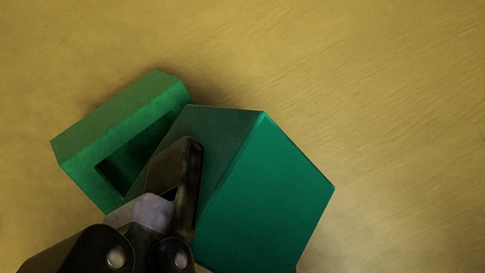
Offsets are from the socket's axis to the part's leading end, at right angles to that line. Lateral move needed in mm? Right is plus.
1 mm
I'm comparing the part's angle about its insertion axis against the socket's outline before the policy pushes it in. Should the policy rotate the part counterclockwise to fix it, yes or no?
No.
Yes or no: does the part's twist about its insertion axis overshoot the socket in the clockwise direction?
No
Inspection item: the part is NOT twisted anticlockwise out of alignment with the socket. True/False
False
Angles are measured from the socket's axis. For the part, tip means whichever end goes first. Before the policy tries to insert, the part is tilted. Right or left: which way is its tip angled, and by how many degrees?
Left, 6 degrees
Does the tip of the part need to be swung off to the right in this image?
Yes.
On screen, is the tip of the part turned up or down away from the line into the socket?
down
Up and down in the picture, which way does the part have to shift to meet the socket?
Down
